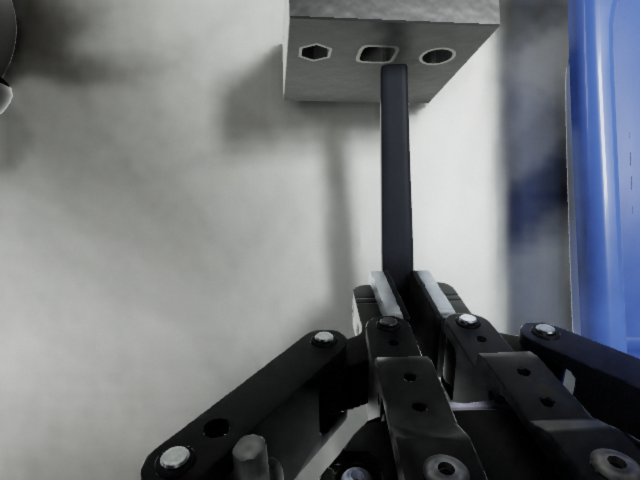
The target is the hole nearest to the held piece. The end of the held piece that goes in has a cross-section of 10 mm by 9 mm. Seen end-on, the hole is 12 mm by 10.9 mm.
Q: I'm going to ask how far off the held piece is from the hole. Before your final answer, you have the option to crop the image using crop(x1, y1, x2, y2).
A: crop(320, 0, 450, 130)
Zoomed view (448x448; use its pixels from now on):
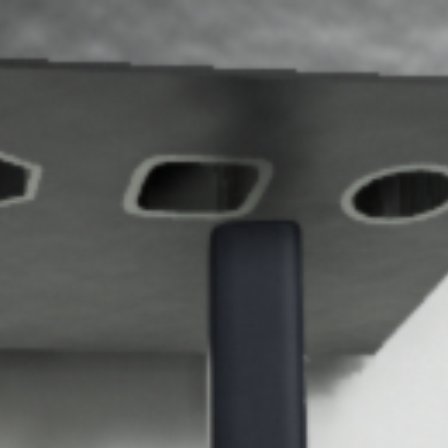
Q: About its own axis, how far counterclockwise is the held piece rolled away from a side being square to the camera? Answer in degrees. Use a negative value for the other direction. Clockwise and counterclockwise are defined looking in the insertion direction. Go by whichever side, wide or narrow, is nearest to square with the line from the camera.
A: -7
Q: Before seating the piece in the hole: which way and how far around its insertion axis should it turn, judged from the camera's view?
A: clockwise 9°
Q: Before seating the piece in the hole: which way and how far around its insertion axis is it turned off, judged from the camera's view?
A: counterclockwise 9°
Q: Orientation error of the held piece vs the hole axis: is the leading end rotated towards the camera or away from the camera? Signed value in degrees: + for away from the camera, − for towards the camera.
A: -5
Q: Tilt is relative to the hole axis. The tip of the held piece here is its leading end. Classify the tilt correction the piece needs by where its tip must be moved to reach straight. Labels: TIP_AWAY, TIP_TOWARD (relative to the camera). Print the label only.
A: TIP_AWAY
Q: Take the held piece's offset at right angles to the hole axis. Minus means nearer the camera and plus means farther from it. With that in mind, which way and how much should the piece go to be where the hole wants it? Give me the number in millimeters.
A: -3.9 mm
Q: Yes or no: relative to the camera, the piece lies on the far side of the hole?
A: Yes
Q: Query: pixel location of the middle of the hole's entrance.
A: (196, 188)
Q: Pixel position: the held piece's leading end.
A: (252, 233)
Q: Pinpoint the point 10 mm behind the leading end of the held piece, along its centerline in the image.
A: (254, 326)
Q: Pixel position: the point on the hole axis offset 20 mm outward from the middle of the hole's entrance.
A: (202, 372)
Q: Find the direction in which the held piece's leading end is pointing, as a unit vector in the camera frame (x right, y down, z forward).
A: [-0.02, -1.00, -0.01]
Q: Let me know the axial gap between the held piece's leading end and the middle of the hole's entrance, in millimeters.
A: 3.7
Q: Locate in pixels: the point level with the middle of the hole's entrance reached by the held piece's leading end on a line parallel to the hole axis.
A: (251, 200)
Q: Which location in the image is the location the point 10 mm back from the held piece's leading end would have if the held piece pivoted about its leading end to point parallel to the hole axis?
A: (255, 323)
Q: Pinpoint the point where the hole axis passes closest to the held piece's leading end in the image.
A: (197, 221)
